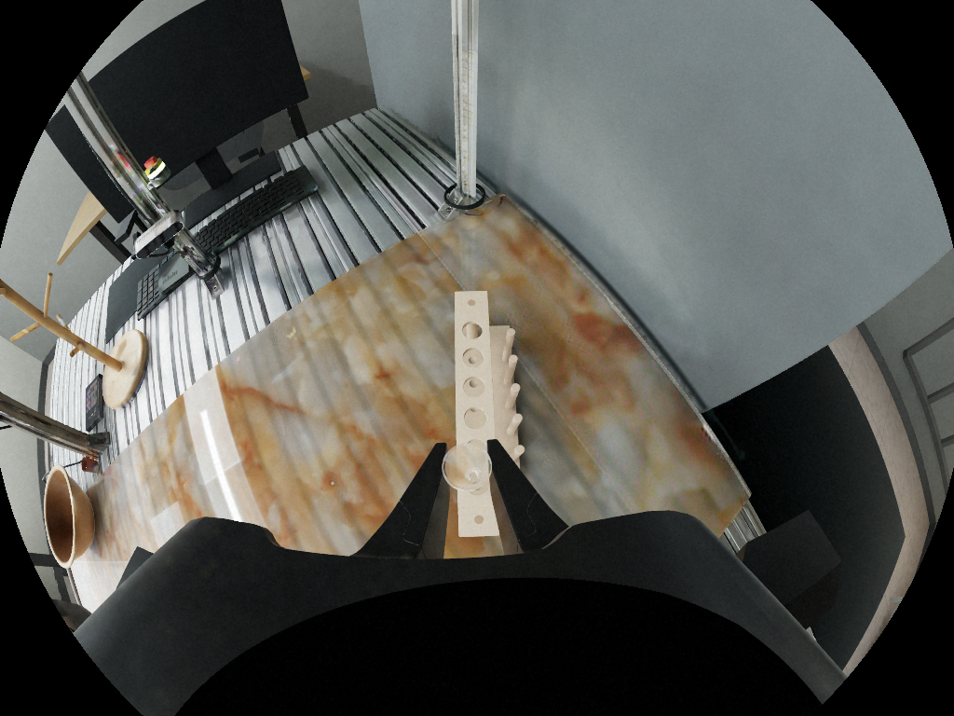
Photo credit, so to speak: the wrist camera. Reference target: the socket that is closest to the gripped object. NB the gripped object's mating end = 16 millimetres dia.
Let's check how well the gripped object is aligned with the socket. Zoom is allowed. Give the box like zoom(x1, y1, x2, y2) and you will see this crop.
zoom(430, 420, 530, 520)
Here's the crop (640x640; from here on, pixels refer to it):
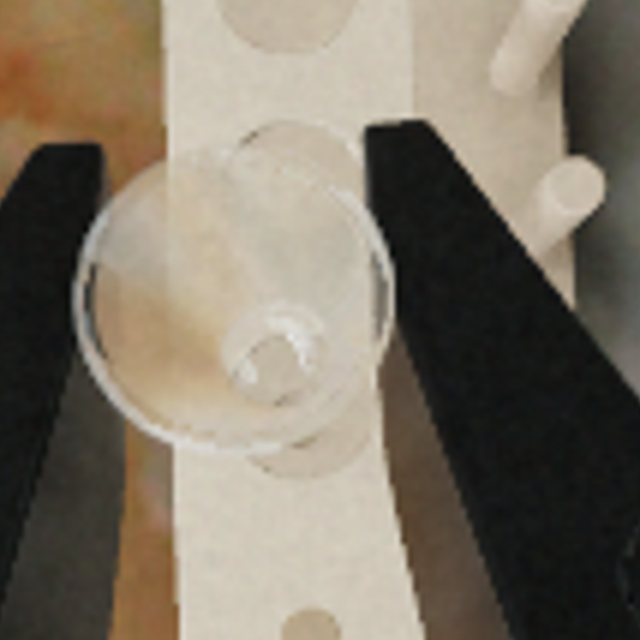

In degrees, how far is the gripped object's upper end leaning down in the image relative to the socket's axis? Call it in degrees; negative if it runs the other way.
2

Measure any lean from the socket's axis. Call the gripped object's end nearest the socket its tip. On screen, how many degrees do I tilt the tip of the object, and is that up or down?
2°, down

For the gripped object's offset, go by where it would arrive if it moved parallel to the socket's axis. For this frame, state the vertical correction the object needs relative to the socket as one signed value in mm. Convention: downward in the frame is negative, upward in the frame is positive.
-6.4 mm

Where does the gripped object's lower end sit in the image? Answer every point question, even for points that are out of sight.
(278, 355)

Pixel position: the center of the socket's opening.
(302, 405)

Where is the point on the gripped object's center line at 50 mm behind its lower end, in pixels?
(272, 347)

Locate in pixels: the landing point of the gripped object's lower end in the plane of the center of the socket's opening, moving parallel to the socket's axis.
(278, 356)
